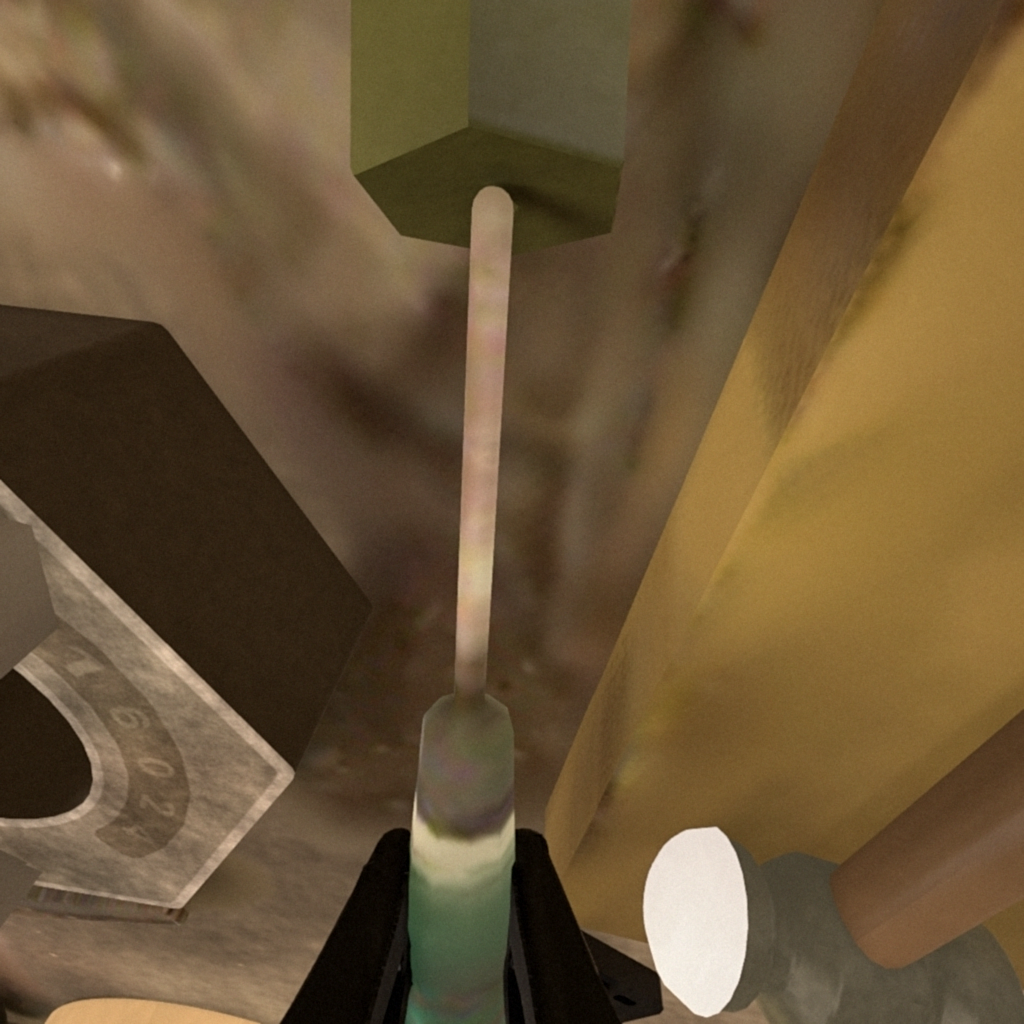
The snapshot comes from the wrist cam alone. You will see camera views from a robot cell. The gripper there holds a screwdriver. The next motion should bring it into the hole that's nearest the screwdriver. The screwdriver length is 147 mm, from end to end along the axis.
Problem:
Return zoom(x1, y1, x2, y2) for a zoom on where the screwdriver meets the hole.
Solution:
zoom(220, 80, 680, 540)
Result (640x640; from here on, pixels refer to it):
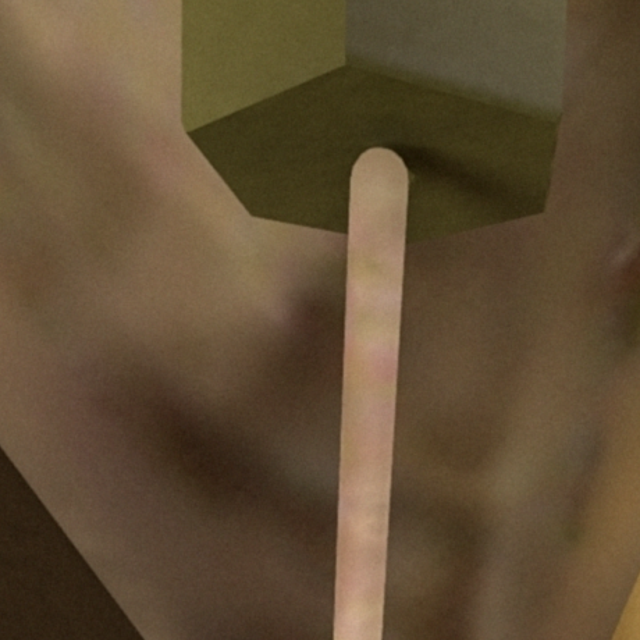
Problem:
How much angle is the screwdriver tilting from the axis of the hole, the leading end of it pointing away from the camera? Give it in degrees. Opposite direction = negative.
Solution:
-14
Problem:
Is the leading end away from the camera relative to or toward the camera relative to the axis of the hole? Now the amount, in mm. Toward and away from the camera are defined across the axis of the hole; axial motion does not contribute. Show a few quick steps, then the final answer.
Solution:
Leading end at (381, 148), hole at (382, 176)
Gap along the axis ≈ 0.5 mm
Pushed straight in, it lands at (381, 140)
Its miss has a component of 36.5 px toward the camera
Scale that way ≈ 6.54 px/mm
Offset = 36.5 / 6.54 = 5.6 mm
=> 5.6 mm toward
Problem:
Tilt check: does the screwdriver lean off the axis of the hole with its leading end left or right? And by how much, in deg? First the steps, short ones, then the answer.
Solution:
Leading end at (381, 148)
30 mm back along its center line: (360, 570)
If it were straight, that would be at (369, 589)
The difference has a component of 10.1 px left
At about 13.17 px/mm, that's 10.1 / 13.17 = 0.8 mm
Its rear end leans asin(0.8 / 30) = 2° that way, so its leading end points right
=> 2 degrees right
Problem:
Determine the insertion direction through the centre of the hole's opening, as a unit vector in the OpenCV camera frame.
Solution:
[0.03, -0.99, -0.10]
